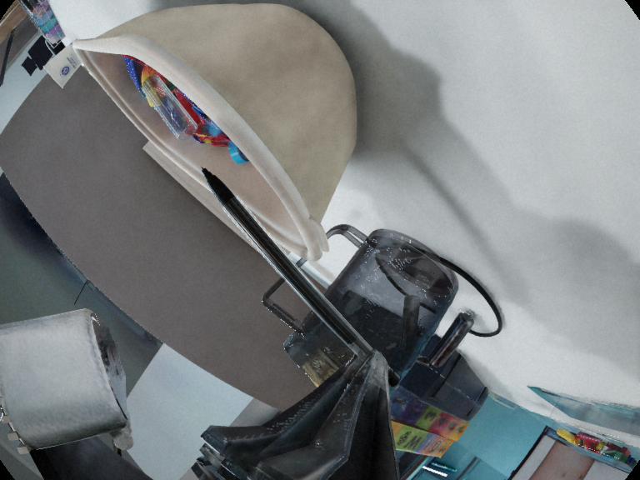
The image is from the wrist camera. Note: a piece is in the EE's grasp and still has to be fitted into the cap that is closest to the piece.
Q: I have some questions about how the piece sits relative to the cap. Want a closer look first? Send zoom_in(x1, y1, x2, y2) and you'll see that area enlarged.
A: zoom_in(150, 110, 270, 230)
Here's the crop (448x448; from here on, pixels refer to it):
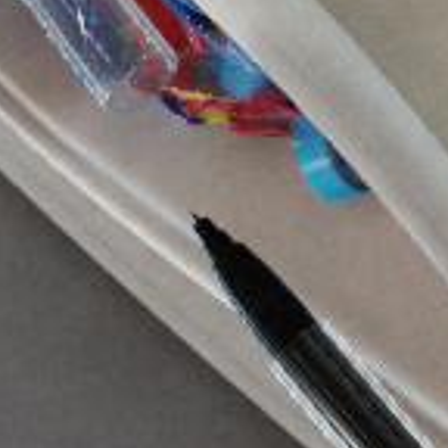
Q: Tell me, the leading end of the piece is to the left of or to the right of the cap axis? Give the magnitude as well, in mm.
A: left, 4.4 mm
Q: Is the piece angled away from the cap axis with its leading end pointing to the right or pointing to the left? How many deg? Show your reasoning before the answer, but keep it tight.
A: Leading end at (189, 210)
30 mm back along its center line: (358, 415)
If it were straight, that would be at (356, 416)
The difference has a component of 2.5 px to the right
At about 9.28 px/mm, that's 2.5 / 9.28 = 0.3 mm
Its tail end leans asin(0.3 / 30) = 1° that way, so its leading end points to the left
Answer: left, 1°
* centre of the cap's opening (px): (142, 84)
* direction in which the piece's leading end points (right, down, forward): [-0.63, -0.75, -0.17]
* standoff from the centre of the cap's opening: 16.2 mm
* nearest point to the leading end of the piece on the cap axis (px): (220, 184)
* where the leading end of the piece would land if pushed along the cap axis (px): (112, 108)
